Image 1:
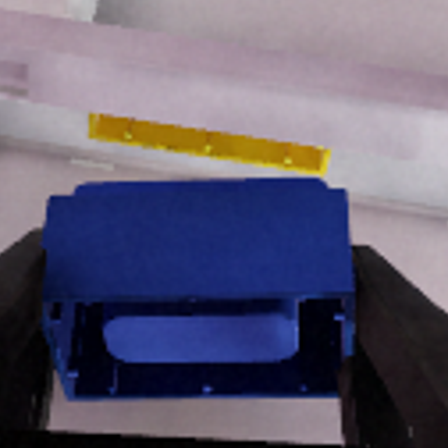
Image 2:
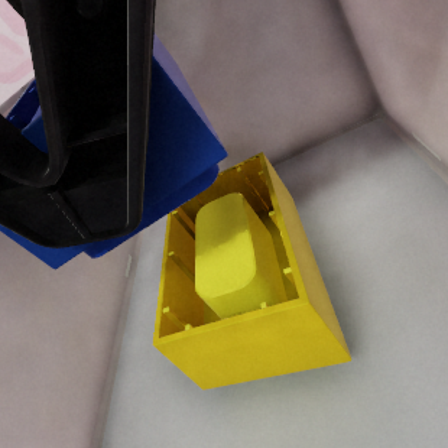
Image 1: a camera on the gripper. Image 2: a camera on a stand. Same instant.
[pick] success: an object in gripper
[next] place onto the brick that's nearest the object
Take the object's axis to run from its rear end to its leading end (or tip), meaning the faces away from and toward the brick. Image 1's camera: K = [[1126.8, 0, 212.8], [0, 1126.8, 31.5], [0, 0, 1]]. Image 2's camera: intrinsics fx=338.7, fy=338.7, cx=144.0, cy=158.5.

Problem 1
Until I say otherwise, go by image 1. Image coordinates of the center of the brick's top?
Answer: (214, 104)

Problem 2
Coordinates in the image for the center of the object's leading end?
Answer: (205, 225)

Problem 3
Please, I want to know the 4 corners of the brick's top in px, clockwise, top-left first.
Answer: (91, 22), (357, 65), (325, 178), (85, 139)

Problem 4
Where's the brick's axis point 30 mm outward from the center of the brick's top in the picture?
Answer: (194, 233)

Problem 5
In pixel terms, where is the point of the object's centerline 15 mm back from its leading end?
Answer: (202, 302)

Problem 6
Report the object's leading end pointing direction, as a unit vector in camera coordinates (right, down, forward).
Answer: [0.03, -0.70, 0.71]

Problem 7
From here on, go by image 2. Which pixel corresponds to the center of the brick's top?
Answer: (216, 232)

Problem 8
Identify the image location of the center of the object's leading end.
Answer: (143, 157)

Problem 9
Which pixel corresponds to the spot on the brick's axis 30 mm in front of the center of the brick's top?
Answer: (142, 140)

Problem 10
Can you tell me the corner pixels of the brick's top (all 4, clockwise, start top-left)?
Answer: (168, 196), (263, 150), (311, 303), (150, 347)

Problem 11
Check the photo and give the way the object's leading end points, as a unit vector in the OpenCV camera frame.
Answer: [0.62, 0.66, 0.43]

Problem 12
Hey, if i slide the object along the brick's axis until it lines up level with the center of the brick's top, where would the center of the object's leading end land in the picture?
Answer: (211, 239)

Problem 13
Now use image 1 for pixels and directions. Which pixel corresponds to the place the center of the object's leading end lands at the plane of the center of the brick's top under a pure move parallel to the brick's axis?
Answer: (222, 110)

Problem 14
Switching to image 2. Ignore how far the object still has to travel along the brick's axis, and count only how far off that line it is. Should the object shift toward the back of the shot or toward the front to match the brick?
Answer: Toward the back

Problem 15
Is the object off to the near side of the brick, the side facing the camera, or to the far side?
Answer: near

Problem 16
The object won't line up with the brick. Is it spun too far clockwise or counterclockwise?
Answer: It's spun 10° too far counterclockwise.

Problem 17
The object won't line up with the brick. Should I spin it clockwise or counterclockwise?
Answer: Spin it 10° clockwise.

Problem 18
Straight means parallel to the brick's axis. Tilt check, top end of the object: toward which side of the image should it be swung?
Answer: Right

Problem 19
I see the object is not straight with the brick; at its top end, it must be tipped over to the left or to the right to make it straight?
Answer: It must be tipped to the right.

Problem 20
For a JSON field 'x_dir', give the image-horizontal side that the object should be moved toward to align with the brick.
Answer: right

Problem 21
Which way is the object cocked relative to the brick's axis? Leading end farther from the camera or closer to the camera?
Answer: Farther

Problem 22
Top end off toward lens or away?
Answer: toward

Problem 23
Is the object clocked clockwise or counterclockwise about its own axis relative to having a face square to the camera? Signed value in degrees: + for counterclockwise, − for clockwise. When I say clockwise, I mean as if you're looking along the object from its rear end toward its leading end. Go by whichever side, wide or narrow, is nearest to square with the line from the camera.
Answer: -17

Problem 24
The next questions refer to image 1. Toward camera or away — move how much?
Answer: 1.4 mm toward the camera.
